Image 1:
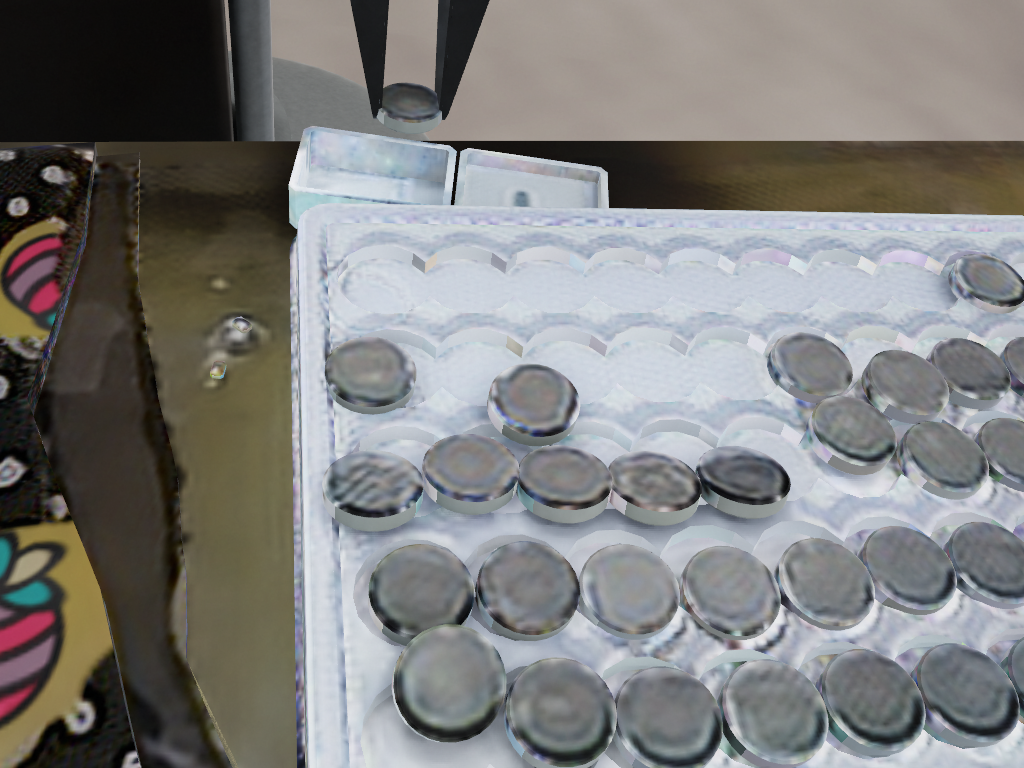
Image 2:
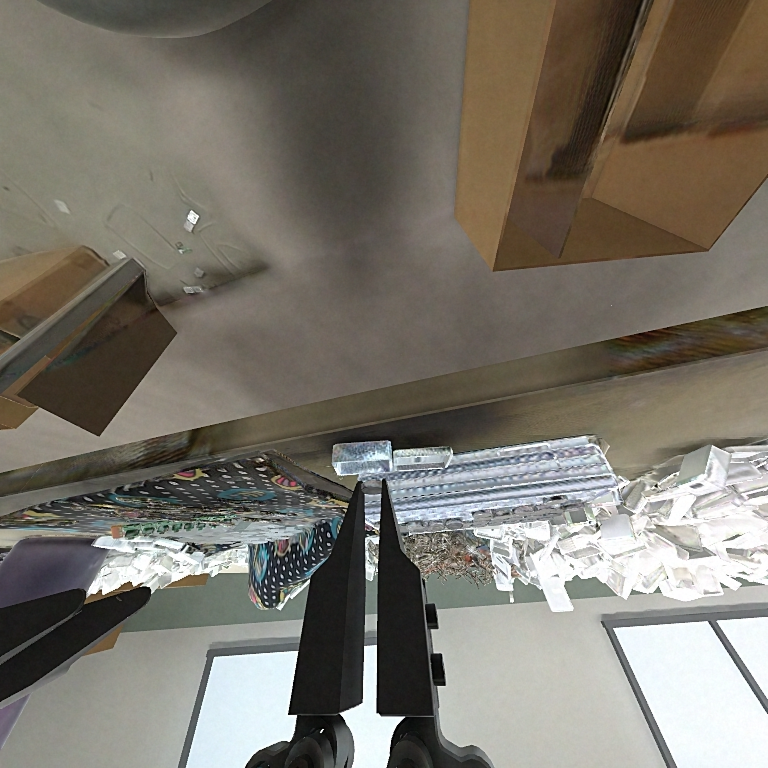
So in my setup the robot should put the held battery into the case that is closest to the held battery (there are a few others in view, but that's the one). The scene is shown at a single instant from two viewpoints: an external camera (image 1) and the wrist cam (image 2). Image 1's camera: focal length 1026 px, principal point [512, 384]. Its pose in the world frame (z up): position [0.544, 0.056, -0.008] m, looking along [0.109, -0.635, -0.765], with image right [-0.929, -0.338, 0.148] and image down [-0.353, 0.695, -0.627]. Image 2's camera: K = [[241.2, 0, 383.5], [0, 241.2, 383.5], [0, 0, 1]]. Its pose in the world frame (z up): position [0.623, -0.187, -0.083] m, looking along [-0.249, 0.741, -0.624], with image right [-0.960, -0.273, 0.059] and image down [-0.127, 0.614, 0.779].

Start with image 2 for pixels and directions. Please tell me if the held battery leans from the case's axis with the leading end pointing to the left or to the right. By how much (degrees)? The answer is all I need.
1° right

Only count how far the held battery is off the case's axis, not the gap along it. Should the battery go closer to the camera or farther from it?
Farther

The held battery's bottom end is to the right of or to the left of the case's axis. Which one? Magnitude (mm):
4 mm right

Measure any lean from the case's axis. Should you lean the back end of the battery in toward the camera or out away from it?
away

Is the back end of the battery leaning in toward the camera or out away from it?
toward
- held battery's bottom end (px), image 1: [408, 116]
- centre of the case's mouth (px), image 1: [375, 167]
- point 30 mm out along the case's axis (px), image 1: [384, 11]
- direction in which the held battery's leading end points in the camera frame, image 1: [-0.14, 0.65, 0.74]
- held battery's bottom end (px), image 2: [373, 483]
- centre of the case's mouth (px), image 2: [363, 467]
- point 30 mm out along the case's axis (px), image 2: [364, 542]
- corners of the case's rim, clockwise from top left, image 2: [334, 463], [389, 459], [389, 471], [340, 474]
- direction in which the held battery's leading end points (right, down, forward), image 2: [-0.05, -0.76, 0.65]
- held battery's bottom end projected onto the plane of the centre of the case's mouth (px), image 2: [373, 463]
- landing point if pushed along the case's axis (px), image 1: [404, 157]
